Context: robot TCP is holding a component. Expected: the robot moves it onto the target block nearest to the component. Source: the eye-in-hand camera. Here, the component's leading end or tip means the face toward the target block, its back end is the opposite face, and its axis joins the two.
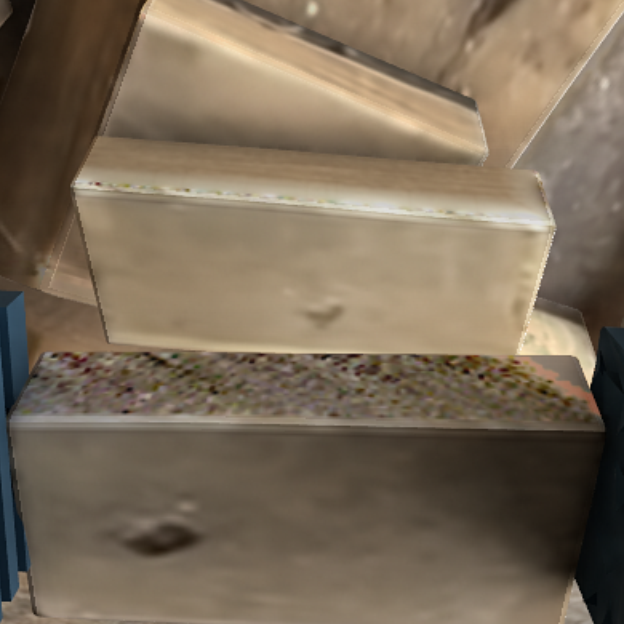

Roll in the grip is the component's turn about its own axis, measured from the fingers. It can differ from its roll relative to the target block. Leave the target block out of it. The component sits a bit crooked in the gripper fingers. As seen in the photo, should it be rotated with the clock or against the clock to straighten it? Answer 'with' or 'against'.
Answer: with
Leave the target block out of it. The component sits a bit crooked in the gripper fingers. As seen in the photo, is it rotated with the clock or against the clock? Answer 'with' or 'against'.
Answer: against
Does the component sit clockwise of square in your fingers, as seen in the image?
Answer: No
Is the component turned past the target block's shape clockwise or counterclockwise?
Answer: counterclockwise
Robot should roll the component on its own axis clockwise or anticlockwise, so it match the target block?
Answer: clockwise
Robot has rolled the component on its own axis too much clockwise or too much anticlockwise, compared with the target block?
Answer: anticlockwise
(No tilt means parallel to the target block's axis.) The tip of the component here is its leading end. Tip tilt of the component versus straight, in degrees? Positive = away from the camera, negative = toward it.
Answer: +6°
